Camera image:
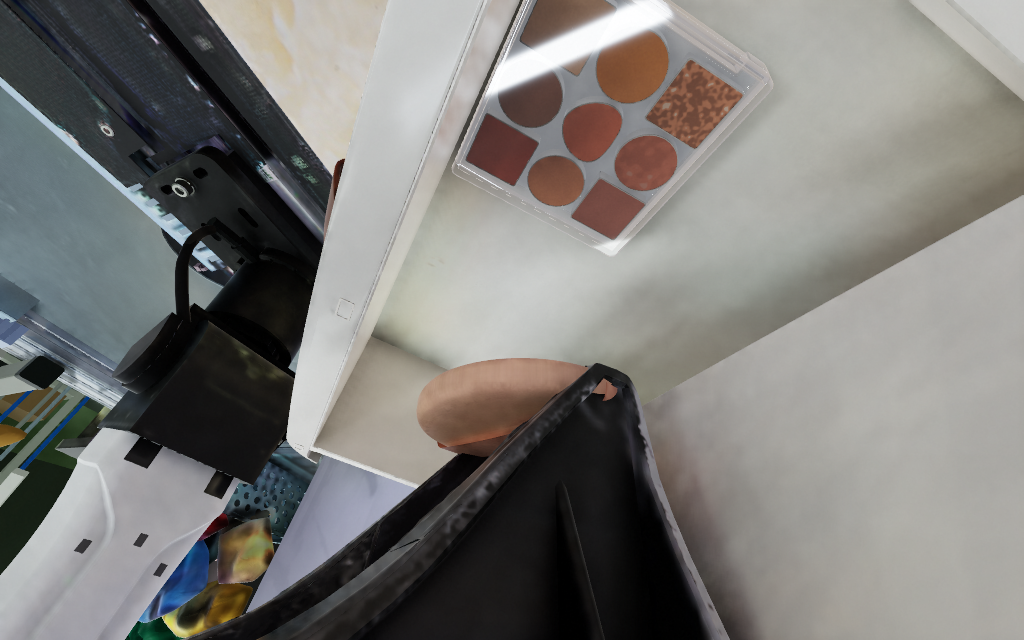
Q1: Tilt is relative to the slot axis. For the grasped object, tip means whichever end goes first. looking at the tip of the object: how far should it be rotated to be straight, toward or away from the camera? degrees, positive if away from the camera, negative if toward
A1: +7°
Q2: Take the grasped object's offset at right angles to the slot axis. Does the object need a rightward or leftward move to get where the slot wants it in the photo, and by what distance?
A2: Leftward, 10.0 mm
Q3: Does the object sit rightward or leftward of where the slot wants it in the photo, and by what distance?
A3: Rightward, 10.0 mm
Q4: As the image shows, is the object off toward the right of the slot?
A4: Yes
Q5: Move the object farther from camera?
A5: Yes
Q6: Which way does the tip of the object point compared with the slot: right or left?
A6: Left
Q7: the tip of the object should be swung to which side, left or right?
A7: right
